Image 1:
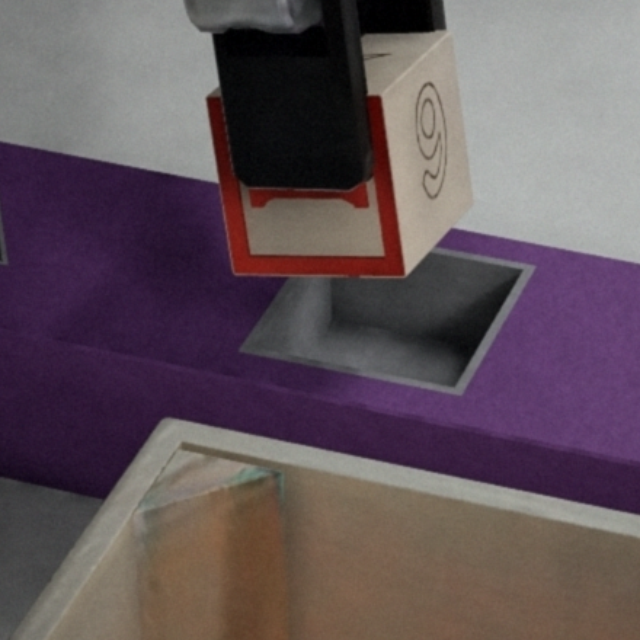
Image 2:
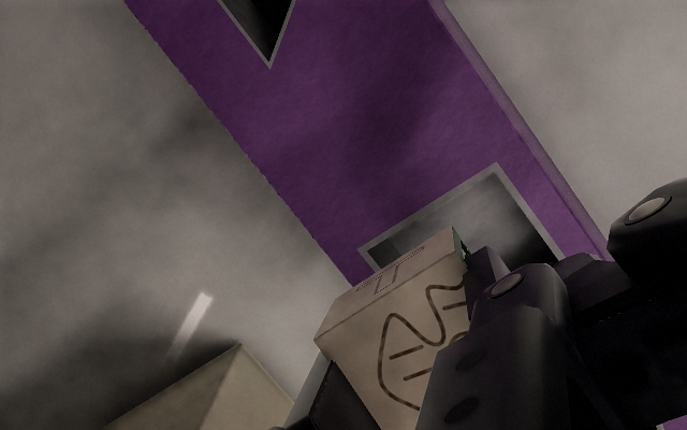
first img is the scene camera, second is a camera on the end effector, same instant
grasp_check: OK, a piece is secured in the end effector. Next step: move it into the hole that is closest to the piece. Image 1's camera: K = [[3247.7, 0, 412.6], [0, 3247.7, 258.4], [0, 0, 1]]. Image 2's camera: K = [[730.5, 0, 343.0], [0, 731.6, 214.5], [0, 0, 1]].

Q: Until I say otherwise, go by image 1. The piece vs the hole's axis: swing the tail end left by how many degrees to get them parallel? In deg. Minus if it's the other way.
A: -7
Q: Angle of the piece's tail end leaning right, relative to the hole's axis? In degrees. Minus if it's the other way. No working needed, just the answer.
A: -7
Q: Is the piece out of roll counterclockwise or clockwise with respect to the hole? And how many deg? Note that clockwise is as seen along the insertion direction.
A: 1° clockwise
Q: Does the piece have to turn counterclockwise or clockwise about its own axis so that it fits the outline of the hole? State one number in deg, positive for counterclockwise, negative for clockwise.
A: 1
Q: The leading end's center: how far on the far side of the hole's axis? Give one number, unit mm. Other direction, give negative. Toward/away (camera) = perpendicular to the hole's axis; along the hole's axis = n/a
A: -7.2
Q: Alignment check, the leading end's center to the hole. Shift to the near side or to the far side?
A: Far side
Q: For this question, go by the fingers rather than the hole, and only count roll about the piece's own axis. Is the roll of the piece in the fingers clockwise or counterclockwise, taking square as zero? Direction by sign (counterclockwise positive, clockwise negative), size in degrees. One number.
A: -1
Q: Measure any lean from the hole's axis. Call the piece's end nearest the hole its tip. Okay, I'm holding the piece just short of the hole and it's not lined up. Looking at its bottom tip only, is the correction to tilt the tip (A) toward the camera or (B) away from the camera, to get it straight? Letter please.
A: B
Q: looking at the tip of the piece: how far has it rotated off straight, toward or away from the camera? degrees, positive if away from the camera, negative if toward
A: -12°
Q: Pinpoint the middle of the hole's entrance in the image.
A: (390, 307)
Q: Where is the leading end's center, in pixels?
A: (355, 239)
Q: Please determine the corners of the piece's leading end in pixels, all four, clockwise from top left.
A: (233, 275), (308, 203), (474, 205), (406, 278)
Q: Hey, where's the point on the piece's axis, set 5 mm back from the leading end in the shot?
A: (351, 210)
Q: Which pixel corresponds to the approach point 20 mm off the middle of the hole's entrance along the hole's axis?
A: (389, 203)
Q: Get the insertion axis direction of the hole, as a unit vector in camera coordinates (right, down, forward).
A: [0.00, 0.83, 0.55]
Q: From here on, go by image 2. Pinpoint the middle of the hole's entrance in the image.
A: (470, 268)
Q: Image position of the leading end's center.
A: (430, 317)
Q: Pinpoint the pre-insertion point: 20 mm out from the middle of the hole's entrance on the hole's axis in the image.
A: (471, 311)
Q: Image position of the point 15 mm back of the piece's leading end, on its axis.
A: (428, 339)
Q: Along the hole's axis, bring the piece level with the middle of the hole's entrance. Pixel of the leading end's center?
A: (433, 278)
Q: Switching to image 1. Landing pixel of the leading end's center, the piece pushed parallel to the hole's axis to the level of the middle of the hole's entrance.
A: (356, 333)
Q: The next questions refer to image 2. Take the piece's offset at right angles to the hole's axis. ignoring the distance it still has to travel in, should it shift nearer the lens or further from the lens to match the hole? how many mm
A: nearer the lens, 3.0 mm
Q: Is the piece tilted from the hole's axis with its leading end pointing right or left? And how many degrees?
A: 1° left
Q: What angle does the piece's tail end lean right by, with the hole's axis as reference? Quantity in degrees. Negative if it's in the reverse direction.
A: 1
